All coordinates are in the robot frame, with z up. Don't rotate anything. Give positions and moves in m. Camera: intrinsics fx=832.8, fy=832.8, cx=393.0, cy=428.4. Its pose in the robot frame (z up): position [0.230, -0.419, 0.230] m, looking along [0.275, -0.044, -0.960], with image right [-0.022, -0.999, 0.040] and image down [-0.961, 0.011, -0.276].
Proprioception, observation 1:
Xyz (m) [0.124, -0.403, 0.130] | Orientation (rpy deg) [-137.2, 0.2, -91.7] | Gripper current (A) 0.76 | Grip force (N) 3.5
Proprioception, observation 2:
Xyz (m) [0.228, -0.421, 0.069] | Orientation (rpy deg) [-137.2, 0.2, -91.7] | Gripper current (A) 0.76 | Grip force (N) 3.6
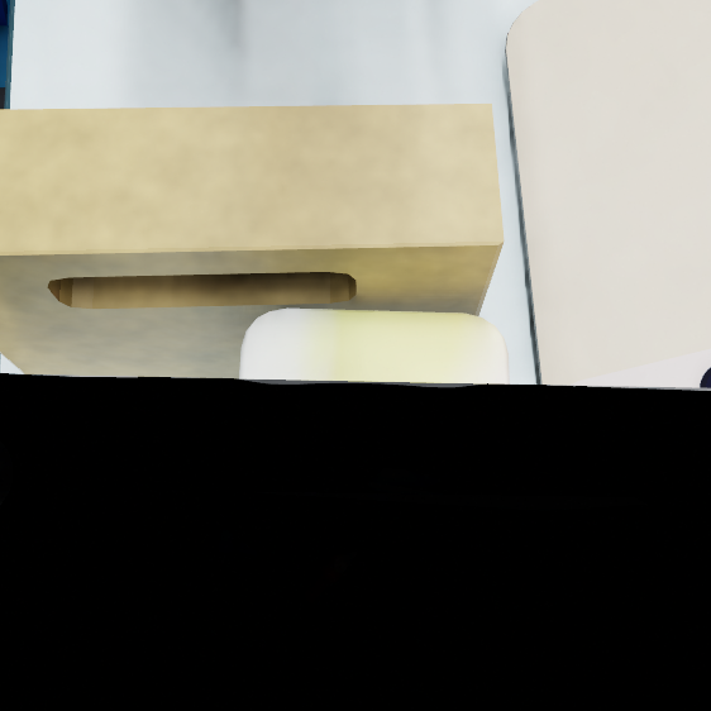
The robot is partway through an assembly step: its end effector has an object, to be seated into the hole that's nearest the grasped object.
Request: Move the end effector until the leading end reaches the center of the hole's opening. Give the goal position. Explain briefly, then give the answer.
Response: Now at [0.228, -0.421, 0.069]
Move by [0.002, 0.034, 0.007]
x: 0.228 + 0.002 = 0.230
y: -0.421 + 0.034 = -0.387
z: 0.069 + 0.007 = 0.076
Answer: [0.230, -0.387, 0.076]

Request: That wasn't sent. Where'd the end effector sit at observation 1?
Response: [0.124, -0.403, 0.130]
